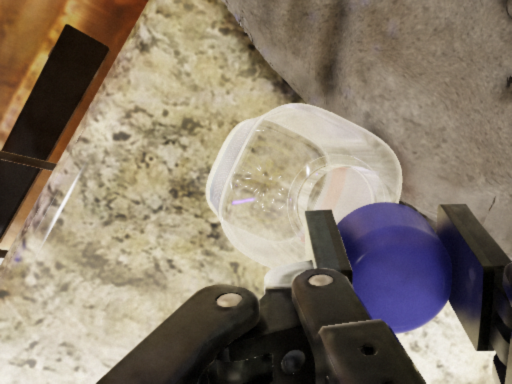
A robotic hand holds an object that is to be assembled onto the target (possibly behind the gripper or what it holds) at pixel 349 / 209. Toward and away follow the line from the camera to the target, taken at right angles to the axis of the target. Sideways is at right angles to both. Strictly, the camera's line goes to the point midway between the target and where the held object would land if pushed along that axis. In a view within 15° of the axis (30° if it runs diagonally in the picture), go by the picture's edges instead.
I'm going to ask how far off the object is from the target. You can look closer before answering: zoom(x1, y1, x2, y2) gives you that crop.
zoom(202, 70, 512, 380)
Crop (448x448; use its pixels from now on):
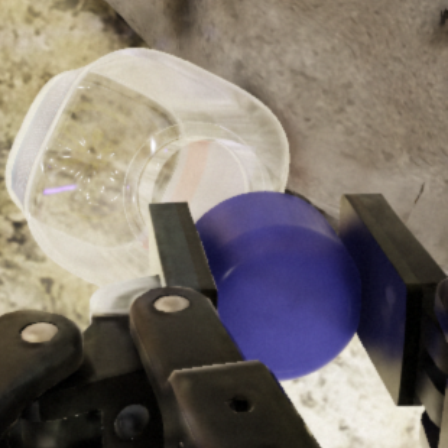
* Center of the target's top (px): (213, 201)
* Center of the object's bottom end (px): (258, 265)
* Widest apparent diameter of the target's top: 127 px
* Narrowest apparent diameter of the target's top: 122 px
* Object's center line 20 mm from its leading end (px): (281, 315)
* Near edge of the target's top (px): (156, 175)
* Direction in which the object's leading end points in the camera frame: [-0.01, -0.34, 0.94]
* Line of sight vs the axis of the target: 17 degrees
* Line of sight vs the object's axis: 28 degrees
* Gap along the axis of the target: 8.6 mm
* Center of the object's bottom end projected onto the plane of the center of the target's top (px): (244, 258)
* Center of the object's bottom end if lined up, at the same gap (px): (225, 205)
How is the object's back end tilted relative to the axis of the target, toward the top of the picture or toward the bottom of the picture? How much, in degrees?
Down, 17 degrees
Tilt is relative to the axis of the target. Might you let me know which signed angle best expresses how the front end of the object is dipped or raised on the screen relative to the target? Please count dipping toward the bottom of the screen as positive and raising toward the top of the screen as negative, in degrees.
-17°
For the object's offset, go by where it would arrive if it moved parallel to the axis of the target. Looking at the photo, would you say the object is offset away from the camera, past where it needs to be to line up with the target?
Yes
